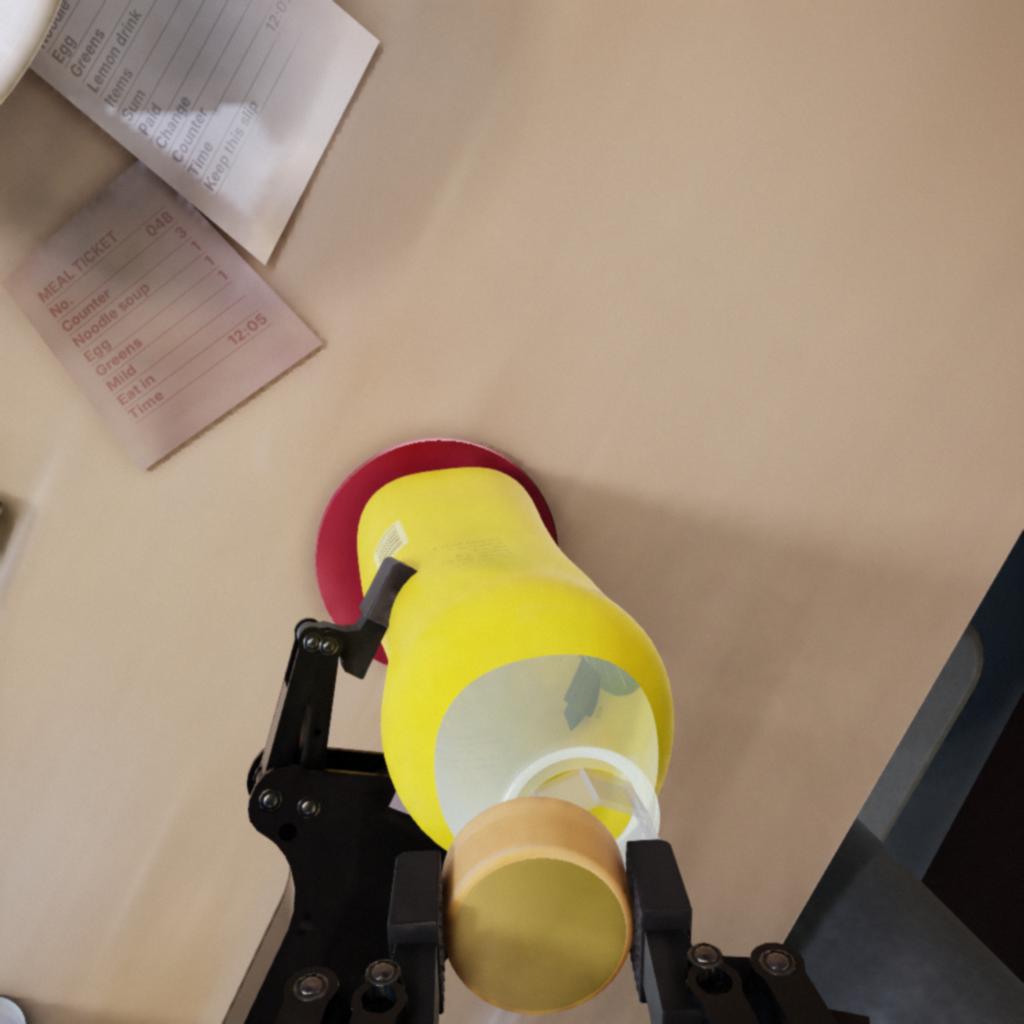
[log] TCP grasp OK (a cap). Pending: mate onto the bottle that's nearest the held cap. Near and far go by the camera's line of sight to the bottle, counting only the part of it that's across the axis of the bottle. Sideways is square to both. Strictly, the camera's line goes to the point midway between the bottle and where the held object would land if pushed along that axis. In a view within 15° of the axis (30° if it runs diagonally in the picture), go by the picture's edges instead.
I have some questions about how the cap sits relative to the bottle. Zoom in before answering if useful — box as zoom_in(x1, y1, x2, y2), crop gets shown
zoom_in(330, 574, 780, 1024)
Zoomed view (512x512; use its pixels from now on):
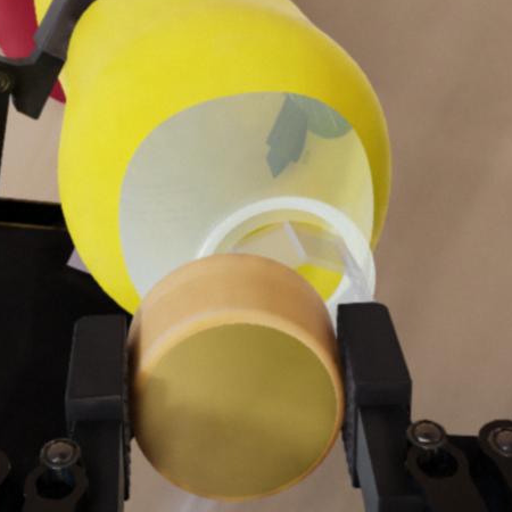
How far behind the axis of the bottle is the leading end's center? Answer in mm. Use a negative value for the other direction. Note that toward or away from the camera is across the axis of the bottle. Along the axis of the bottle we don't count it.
-6
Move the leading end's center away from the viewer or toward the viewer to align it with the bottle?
away
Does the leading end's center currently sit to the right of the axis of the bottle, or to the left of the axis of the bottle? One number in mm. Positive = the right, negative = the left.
-11
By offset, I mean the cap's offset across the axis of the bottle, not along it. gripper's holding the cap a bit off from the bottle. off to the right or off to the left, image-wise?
to the left
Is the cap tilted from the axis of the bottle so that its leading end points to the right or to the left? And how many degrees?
right, 8°
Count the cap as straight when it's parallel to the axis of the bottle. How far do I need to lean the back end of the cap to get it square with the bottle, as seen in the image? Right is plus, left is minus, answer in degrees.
8°
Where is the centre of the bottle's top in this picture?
(304,330)
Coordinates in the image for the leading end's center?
(231,345)
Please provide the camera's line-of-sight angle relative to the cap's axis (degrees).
33°
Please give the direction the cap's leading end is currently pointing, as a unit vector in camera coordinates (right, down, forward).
[-0.04, -0.24, 0.97]
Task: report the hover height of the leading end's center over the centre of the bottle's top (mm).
4 mm
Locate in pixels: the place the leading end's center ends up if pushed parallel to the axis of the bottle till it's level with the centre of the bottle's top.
(226,332)
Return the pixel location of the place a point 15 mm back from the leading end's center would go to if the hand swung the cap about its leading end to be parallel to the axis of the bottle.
(252,403)
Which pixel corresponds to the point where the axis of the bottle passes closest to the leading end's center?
(310,344)
